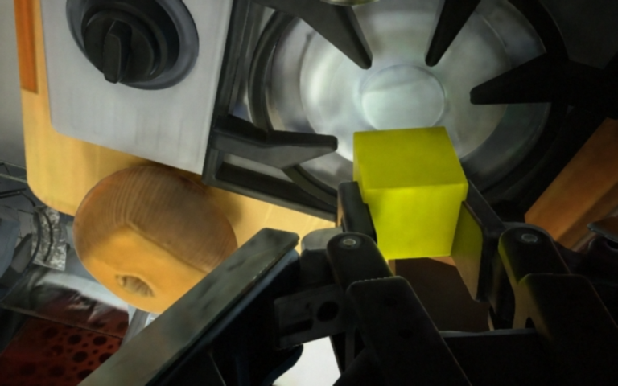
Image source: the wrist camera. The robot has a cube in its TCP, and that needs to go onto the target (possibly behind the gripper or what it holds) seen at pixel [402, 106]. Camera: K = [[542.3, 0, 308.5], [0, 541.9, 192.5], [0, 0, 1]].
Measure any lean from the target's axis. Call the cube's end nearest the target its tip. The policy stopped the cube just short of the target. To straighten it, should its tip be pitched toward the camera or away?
Its tip should be pitched toward the camera.

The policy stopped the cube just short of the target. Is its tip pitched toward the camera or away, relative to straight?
Its tip is pitched away from the camera.

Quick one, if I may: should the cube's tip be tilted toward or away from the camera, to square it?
Toward

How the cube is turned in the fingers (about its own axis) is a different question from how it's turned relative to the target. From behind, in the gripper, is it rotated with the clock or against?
against

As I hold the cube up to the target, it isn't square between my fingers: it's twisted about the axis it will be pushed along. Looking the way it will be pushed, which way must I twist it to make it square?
Clockwise

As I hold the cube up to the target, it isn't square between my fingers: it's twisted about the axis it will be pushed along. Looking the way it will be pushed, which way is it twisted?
Counterclockwise

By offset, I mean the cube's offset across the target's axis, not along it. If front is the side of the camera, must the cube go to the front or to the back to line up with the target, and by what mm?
To the front, 2.1 mm.

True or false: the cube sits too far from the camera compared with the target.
True

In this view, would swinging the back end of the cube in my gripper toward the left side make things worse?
No

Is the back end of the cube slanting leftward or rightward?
It slants rightward.

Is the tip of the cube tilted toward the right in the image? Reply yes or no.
no

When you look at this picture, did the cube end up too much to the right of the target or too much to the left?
left

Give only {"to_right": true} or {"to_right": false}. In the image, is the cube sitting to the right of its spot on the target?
{"to_right": false}
